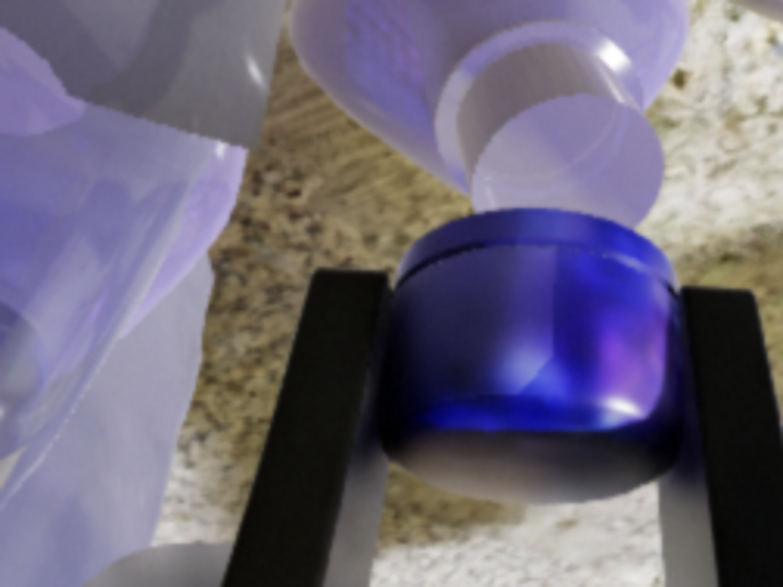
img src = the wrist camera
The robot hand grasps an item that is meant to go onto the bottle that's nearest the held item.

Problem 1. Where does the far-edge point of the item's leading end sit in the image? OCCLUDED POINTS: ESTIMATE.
(575, 352)
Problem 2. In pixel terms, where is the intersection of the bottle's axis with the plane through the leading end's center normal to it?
(610, 274)
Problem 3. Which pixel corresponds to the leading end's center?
(537, 291)
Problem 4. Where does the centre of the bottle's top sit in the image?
(570, 184)
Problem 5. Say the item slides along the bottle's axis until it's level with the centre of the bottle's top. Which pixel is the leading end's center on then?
(507, 197)
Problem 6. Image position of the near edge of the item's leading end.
(487, 210)
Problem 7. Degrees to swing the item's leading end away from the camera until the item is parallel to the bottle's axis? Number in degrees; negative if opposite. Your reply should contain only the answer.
+14
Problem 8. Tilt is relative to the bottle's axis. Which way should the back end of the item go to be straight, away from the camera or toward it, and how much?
Toward the camera, 14 degrees.
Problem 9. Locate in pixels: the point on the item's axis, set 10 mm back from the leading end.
(533, 376)
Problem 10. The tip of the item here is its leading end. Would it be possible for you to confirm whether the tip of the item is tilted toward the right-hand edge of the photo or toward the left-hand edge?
It is tilted toward the right-hand edge.
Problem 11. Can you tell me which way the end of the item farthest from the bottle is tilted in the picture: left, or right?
Left
